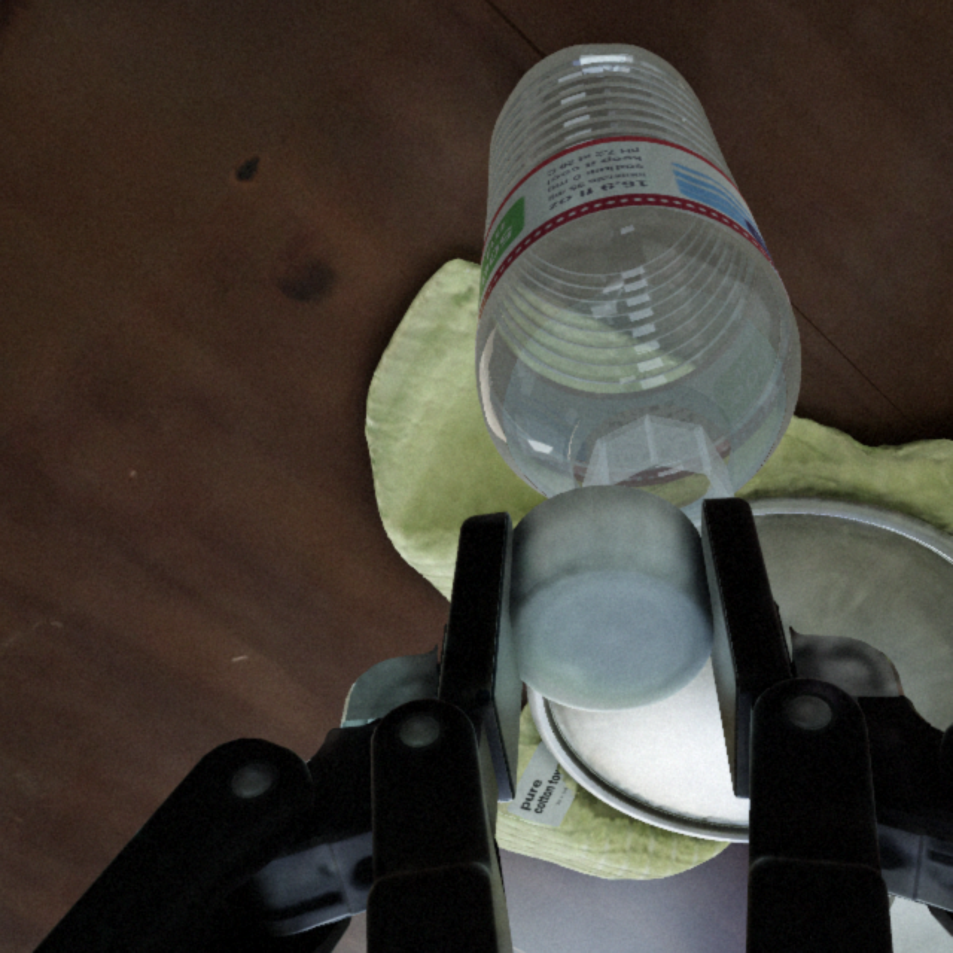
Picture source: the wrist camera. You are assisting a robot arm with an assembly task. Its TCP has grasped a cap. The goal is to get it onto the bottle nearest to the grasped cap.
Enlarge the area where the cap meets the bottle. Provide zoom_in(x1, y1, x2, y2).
zoom_in(380, 310, 810, 740)
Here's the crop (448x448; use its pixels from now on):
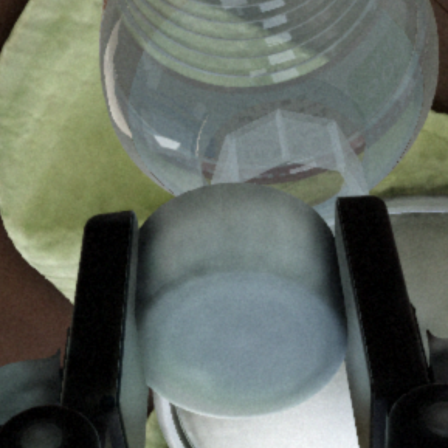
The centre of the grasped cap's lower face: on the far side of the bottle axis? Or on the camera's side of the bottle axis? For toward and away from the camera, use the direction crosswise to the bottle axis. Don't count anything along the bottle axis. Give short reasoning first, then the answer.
Leading end at (233, 265), bottle at (293, 217)
Gap along the axis ≈ 17.4 mm
Pushed straight on, it lands at (226, 194)
Its miss has a component of 31.6 px towards the camera
Scale that way ≈ 5.14 px/mm
Offset = 31.6 / 5.14 = 6.1 mm
So: camera's side
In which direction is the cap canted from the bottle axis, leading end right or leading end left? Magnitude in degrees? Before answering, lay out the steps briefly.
Leading end at (233, 265)
10 mm back along its center line: (235, 312)
If it were straight, that would be at (237, 311)
The difference has a component of 2.2 px left
At about 7.38 px/mm, that's 2.2 / 7.38 = 0.3 mm
Its tail end leans asin(0.3 / 10) = 2° that way, so its leading end points right
So: 2° right
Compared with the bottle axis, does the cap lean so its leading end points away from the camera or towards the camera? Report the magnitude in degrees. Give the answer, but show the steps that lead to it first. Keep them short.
Leading end at (233, 265)
10 mm back along its center line: (235, 312)
If it were straight, that would be at (237, 311)
The difference has a component of 0.8 px away from the camera
At about 5.55 px/mm, that's 0.8 / 5.55 = 0.1 mm
Its tail end leans asin(0.1 / 10) = 1° that way, so its leading end points towards the camera
So: 1° towards
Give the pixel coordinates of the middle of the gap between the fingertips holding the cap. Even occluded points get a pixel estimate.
(232, 253)
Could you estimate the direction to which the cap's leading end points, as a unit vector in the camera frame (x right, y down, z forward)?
[0.06, -0.58, 0.81]
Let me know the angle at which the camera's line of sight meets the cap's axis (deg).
40
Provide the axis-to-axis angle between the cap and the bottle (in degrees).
2
